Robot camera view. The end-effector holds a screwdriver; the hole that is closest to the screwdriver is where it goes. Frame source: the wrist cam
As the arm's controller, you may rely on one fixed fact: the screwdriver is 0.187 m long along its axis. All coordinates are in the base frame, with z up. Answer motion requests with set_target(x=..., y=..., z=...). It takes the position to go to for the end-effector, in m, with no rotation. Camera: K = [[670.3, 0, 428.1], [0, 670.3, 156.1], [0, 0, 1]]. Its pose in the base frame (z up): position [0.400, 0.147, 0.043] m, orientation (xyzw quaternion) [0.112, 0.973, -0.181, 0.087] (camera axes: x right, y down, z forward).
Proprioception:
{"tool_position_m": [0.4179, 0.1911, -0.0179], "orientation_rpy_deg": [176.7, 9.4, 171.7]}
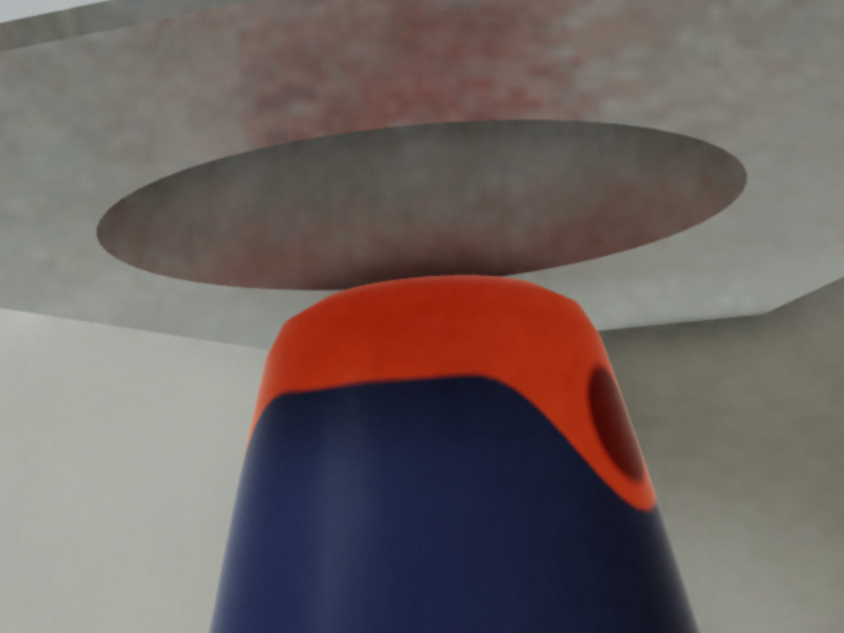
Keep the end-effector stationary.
set_target(x=0.4179, y=0.1911, z=-0.0179)
